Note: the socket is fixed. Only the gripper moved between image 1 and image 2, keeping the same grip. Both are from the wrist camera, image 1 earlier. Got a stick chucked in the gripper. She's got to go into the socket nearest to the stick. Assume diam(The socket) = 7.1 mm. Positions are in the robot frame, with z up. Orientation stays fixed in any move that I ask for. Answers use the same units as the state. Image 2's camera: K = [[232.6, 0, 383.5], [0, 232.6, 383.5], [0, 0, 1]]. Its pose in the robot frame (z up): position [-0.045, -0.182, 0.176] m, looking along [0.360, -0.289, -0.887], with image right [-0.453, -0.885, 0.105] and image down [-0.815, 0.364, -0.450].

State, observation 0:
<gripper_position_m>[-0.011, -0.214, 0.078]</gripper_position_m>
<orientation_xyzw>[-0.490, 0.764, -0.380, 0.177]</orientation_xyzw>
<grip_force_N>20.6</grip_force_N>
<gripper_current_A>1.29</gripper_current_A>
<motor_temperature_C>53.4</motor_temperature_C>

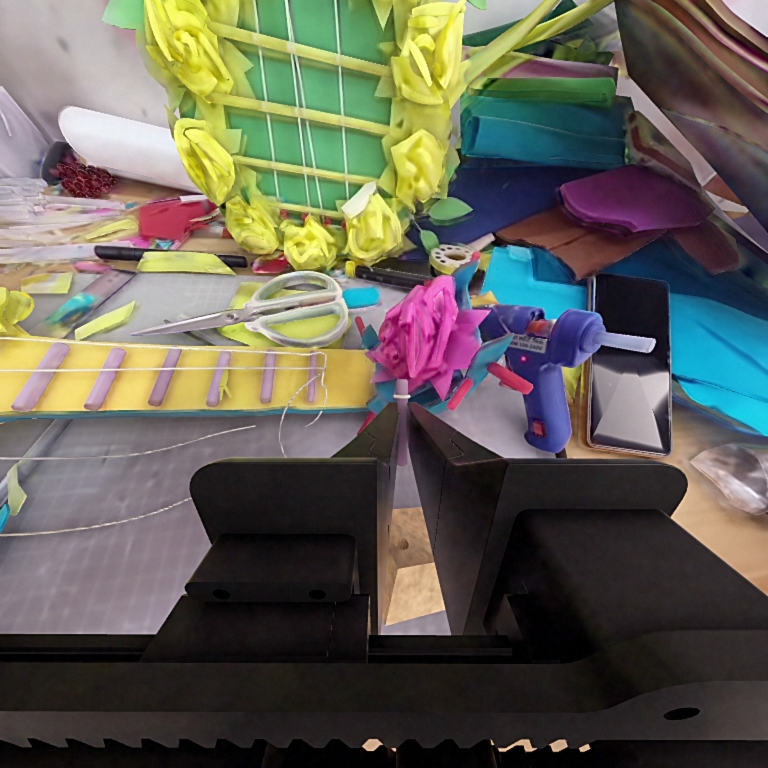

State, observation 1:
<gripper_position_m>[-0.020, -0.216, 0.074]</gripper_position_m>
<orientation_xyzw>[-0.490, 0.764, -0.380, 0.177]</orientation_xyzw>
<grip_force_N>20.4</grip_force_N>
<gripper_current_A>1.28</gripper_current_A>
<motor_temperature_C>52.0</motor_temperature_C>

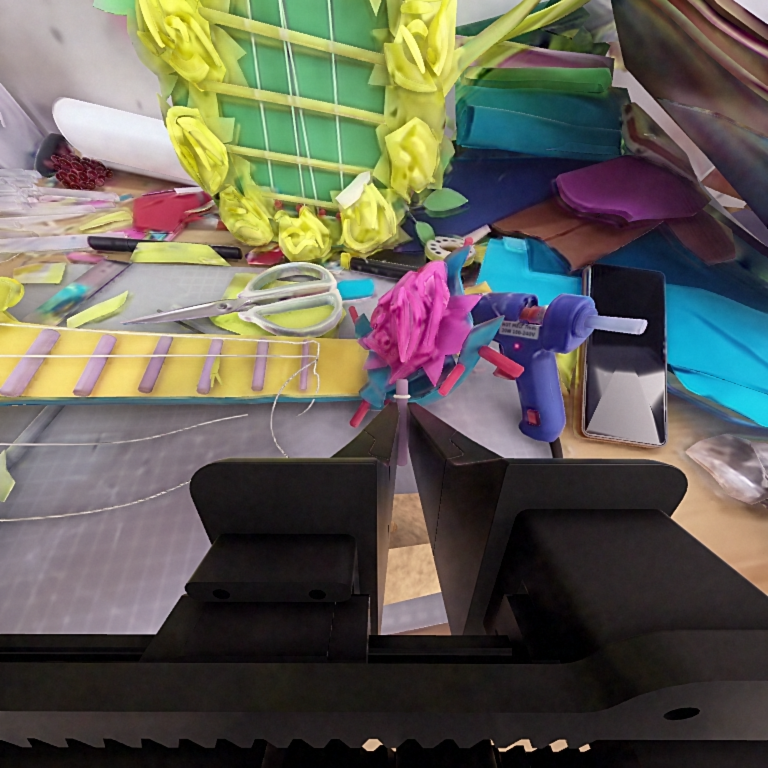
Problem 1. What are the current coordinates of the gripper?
[-0.020, -0.216, 0.074]
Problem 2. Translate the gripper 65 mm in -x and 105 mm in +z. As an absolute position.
[-0.085, -0.216, 0.179]
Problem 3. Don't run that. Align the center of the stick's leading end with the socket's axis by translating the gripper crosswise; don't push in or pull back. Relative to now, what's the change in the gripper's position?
[-0.002, 0.002, 0.005]
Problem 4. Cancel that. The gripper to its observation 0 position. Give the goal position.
[-0.011, -0.214, 0.078]
